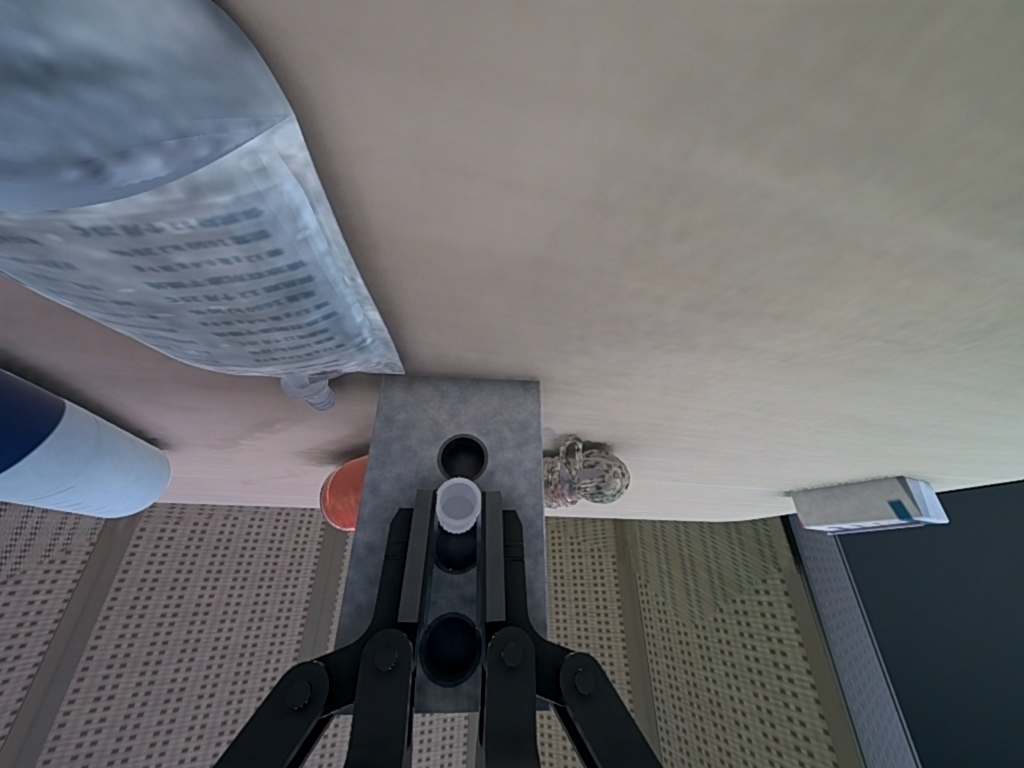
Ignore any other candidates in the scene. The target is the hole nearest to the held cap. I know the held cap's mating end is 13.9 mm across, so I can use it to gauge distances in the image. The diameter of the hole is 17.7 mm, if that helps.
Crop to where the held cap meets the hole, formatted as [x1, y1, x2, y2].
[380, 410, 570, 600]
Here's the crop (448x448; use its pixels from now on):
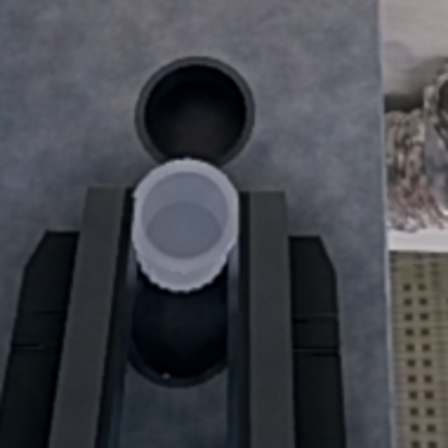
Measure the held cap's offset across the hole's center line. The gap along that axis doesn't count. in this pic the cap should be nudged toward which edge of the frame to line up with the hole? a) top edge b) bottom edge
b
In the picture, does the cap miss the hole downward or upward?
It misses upward in the picture.
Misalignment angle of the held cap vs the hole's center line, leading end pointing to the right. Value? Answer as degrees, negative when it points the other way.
-3
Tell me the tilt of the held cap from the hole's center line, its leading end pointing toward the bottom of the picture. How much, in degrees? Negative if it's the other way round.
6
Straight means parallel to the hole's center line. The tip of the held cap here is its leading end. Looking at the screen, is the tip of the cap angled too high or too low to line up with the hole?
Too low
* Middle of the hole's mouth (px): (182, 314)
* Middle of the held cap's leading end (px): (183, 244)
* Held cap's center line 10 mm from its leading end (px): (184, 227)
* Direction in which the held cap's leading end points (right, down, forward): [-0.14, 0.53, 0.84]
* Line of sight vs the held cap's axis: 13°
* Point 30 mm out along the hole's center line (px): (170, 298)
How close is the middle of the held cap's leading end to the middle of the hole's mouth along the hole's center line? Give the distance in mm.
Unclear when looking along the axis: probably 8 to 24 mm. A side view would help.
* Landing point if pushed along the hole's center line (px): (186, 252)
